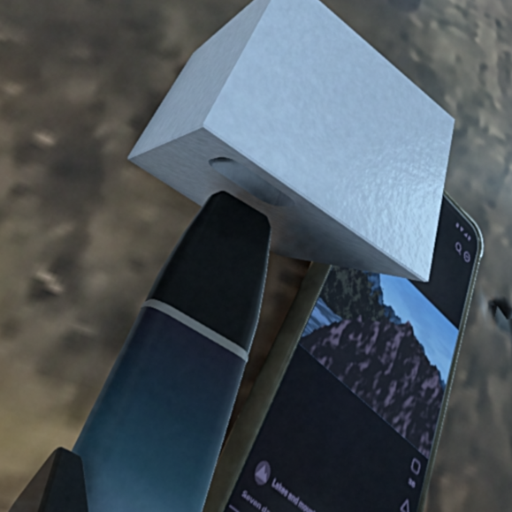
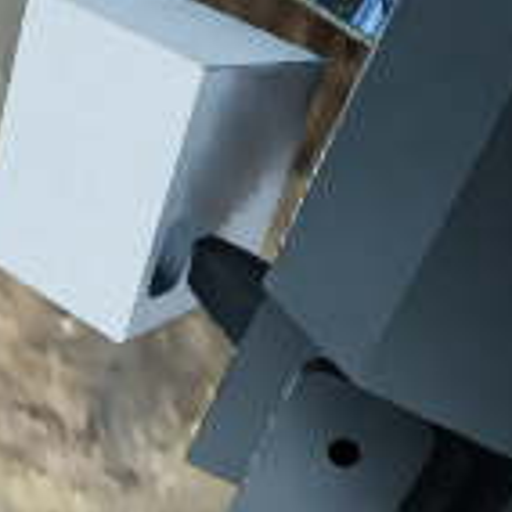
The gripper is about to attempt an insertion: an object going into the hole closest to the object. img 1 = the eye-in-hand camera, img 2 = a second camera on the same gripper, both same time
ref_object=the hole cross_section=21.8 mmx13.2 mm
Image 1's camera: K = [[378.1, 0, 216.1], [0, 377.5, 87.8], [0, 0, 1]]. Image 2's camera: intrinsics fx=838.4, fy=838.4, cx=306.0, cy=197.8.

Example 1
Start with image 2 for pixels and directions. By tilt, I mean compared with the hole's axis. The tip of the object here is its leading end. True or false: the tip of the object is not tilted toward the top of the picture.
False
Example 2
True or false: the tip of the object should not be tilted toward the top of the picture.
True
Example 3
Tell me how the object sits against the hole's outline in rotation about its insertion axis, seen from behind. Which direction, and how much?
Counterclockwise, 12 degrees
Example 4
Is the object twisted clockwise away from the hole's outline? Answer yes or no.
No
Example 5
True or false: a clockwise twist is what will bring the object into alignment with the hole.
True
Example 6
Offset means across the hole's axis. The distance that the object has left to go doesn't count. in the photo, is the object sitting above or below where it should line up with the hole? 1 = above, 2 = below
1
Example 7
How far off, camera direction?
1.1 mm too far from the camera.
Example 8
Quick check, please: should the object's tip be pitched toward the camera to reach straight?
Yes
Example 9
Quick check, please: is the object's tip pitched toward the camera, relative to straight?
No
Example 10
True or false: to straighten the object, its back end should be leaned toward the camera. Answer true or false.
false
